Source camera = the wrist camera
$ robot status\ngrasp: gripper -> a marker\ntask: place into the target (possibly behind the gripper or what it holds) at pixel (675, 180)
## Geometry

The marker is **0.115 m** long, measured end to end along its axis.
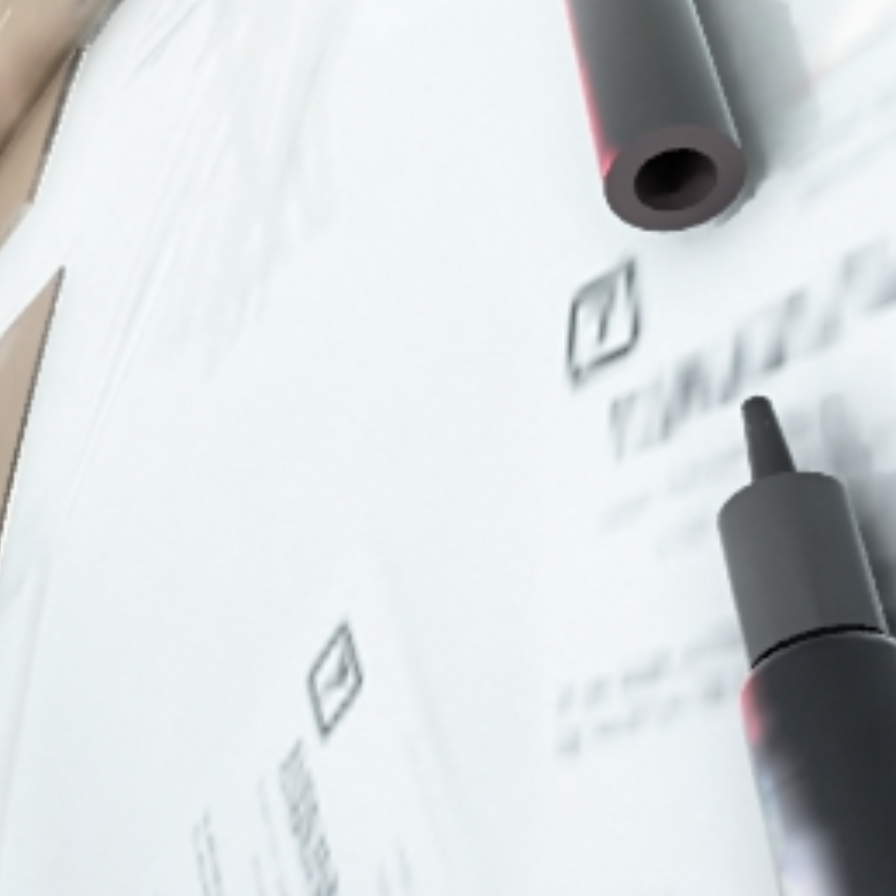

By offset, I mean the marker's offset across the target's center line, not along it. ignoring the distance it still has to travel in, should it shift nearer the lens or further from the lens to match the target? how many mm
nearer the lens, 2 mm
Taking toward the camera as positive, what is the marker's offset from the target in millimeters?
-2 mm
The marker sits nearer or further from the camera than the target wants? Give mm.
Further, 2 mm.
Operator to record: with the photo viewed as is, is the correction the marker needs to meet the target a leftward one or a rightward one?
Leftward
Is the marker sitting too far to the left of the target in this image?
No
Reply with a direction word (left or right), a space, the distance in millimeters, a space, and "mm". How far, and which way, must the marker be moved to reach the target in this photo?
left 2 mm
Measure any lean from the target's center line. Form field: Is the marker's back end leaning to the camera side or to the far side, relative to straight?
The back end leans 3° to the camera side.
